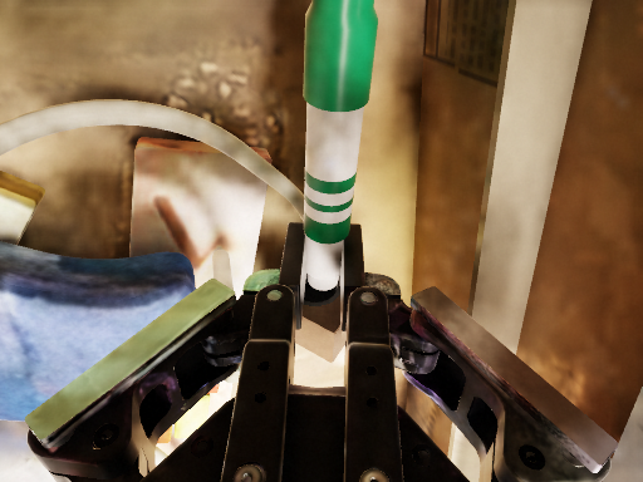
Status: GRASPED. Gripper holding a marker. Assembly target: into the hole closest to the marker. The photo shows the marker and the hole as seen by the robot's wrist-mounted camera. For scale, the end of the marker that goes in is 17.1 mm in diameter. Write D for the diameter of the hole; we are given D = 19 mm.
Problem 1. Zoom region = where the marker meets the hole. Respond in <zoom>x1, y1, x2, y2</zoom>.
<zoom>230, 120, 430, 320</zoom>
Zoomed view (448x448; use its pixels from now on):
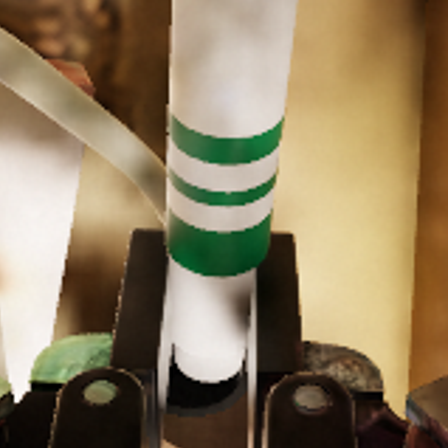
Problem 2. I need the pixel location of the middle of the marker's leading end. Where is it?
[208, 355]
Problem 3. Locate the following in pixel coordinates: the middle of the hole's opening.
[191, 367]
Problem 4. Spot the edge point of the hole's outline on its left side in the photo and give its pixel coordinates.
[140, 366]
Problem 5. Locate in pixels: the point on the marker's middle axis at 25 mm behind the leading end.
[215, 258]
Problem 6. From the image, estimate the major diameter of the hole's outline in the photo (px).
102
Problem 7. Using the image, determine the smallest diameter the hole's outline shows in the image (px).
78
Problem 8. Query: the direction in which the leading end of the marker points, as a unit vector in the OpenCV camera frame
[-0.05, 0.72, 0.70]
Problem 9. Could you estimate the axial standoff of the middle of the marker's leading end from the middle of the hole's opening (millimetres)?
1.9
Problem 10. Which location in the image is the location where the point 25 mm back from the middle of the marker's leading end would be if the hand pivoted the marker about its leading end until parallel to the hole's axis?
[212, 259]
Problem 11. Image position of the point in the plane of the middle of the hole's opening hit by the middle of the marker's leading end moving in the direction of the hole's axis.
[208, 361]
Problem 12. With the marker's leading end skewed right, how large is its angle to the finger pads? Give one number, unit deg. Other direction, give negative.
-2
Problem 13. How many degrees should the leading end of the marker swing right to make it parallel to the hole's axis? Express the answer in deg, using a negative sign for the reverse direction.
1
